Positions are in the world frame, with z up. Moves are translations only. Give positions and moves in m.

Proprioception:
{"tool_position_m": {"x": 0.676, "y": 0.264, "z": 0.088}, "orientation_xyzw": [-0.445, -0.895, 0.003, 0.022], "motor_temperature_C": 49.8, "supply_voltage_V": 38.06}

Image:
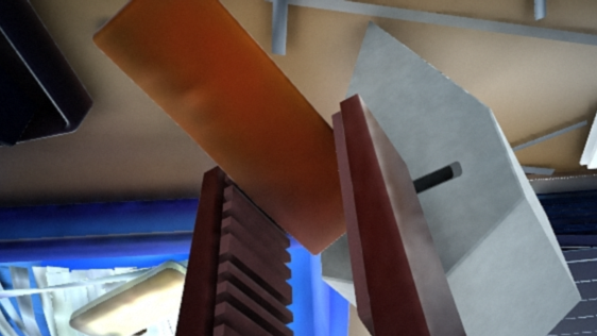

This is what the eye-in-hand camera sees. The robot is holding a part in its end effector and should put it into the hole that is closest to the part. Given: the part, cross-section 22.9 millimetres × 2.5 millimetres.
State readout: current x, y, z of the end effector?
{"x": 0.676, "y": 0.264, "z": 0.088}
